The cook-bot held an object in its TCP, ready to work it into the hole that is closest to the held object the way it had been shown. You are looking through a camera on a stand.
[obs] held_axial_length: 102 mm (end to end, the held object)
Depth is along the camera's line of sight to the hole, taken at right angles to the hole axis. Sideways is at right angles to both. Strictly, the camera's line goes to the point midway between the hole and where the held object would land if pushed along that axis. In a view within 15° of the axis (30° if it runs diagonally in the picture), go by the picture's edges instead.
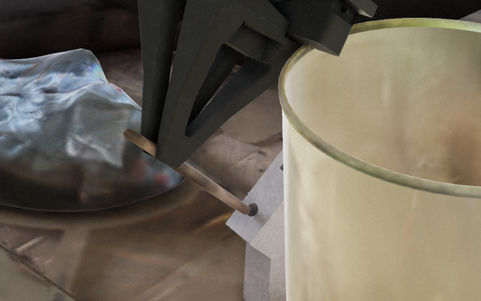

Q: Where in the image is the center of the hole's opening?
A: (252, 209)

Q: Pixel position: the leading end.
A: (247, 211)

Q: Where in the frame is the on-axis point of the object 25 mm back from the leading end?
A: (220, 193)

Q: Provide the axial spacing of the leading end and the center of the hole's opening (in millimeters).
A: 2

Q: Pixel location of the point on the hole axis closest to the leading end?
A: (249, 208)

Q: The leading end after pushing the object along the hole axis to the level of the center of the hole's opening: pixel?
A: (250, 213)

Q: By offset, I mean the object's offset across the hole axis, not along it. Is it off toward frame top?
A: No

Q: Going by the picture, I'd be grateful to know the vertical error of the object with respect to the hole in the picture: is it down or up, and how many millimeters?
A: Down, 2 mm

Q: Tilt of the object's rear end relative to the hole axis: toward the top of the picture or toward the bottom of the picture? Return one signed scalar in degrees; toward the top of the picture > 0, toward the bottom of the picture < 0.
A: -1

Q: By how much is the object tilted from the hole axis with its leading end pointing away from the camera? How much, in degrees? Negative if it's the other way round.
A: 0

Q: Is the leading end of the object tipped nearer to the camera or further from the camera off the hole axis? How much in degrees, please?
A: 0 degrees
